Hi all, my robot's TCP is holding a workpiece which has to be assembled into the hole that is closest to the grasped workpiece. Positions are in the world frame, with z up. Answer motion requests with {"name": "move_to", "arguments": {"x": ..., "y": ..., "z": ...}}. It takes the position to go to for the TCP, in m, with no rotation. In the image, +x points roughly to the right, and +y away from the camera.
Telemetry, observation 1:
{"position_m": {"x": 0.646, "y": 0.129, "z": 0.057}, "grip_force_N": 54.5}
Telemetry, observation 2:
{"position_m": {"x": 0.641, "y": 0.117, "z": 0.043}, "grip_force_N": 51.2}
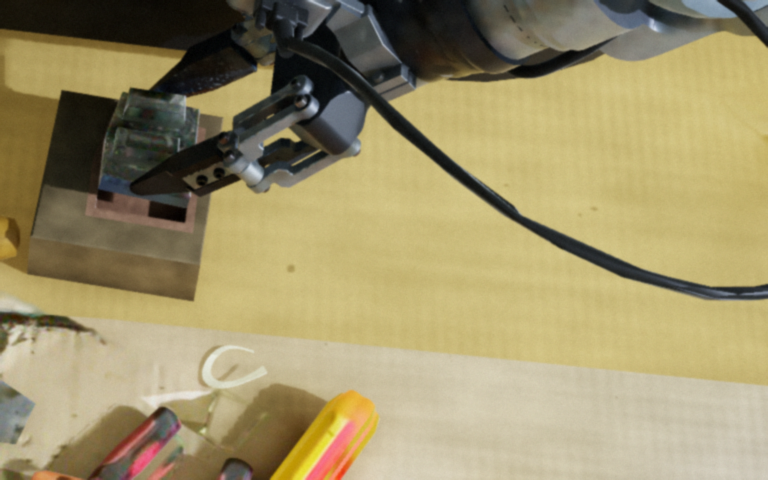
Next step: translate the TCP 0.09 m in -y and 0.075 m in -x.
{"name": "move_to", "arguments": {"x": 0.566, "y": 0.027, "z": 0.043}}

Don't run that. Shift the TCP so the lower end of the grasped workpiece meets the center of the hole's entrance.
{"name": "move_to", "arguments": {"x": 0.641, "y": 0.117, "z": 0.031}}

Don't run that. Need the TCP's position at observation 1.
{"x": 0.646, "y": 0.129, "z": 0.057}
